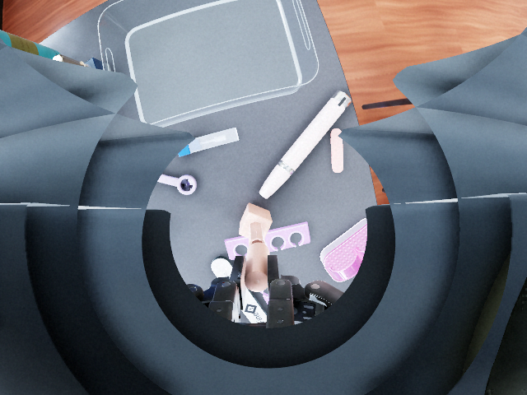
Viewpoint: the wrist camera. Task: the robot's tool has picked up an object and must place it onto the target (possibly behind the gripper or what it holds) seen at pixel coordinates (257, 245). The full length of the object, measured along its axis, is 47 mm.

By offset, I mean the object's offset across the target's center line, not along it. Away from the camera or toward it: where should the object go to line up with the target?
Toward it
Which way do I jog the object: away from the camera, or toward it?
toward
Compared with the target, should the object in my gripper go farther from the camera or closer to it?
It should go closer to the camera.
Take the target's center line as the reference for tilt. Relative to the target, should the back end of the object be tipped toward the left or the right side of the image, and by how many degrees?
Toward the right side, 4 degrees
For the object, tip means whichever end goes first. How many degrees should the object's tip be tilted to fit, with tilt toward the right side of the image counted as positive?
-4°
